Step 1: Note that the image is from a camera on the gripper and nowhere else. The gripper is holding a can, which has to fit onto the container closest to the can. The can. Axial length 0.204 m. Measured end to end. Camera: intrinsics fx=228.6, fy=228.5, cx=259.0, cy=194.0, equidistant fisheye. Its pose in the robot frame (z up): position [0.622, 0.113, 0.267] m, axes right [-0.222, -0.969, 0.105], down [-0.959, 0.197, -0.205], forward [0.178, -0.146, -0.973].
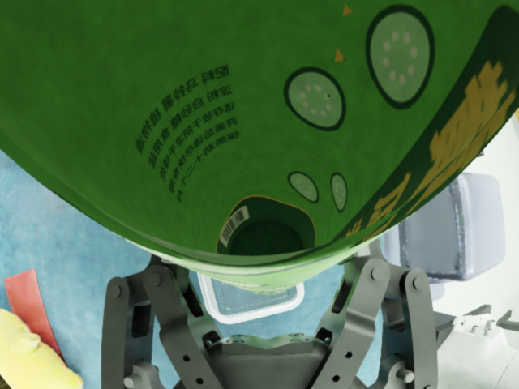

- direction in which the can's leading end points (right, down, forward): [0.05, 0.44, 0.90]
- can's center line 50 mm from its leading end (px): [266, 242]
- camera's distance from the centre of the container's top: 20.9 cm

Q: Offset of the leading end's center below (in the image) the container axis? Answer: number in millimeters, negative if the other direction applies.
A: -2.4

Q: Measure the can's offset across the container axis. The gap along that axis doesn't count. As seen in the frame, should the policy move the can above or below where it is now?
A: Below

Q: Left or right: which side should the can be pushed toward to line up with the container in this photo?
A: left

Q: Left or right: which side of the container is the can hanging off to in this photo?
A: right

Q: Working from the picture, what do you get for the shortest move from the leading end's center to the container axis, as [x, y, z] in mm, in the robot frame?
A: [1.1, 15.7, 0.0]

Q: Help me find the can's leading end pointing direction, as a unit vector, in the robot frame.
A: [-0.27, -0.09, -0.96]
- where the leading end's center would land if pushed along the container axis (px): [264, 255]

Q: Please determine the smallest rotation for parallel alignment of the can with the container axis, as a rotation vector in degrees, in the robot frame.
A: [5, -16, 0]
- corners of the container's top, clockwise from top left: [190, 207], [277, 189], [304, 303], [217, 324]
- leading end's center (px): [267, 256]

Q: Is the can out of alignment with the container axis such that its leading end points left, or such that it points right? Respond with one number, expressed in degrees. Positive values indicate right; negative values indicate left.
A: 8

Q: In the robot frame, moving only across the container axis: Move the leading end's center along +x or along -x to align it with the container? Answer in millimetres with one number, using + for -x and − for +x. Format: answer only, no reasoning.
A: -1.1
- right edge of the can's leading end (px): [305, 254]
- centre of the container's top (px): [247, 258]

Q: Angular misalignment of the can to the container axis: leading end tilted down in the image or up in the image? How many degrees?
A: down, 14 degrees

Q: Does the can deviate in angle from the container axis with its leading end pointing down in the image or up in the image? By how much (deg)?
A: down, 14 degrees
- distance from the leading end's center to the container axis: 15.8 mm
